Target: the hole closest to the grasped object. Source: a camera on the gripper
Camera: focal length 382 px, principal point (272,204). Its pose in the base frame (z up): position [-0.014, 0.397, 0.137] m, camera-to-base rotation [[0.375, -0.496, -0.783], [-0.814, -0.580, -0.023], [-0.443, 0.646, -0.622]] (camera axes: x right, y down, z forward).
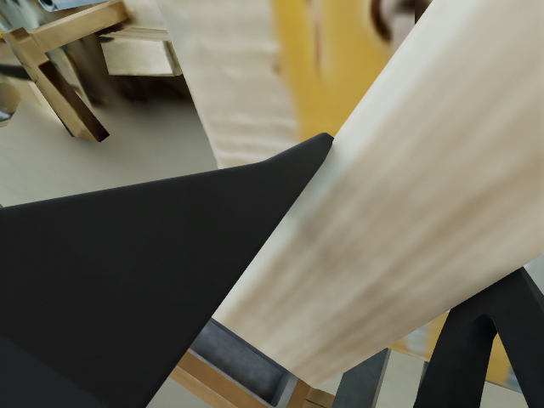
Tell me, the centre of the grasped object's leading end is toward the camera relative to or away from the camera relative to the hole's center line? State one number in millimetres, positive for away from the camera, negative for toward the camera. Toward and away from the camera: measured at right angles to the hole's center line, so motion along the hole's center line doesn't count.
0.5
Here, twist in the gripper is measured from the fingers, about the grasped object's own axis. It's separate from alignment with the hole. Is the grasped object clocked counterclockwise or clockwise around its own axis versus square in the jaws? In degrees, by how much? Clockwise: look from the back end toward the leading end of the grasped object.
Clockwise, 1°
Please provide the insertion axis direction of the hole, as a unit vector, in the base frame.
[-1.00, 0.00, 0.00]
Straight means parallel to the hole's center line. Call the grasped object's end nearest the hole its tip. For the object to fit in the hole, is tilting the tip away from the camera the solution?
Yes
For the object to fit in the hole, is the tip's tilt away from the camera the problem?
No
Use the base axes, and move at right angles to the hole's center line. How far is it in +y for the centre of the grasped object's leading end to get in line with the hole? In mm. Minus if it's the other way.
0.6
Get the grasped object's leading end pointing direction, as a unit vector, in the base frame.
[-0.98, -0.03, 0.18]
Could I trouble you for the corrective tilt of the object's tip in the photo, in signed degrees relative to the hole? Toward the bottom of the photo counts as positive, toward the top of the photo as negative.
-6°
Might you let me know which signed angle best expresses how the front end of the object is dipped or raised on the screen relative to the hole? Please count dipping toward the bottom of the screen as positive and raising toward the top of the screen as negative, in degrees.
+6°
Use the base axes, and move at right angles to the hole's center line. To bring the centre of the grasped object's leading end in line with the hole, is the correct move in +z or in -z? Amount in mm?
+z, 0.2 mm
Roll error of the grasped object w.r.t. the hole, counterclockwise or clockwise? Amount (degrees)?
0°
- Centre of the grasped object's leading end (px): (268,337)
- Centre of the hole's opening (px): (237,355)
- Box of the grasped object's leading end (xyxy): [206, 288, 326, 391]
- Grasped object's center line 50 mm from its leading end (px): (341,270)
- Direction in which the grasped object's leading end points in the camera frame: [-0.42, 0.62, 0.66]
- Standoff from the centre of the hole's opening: 36.5 mm
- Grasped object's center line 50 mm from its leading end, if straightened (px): (336,297)
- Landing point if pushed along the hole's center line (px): (238,356)
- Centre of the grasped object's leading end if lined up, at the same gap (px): (267,337)
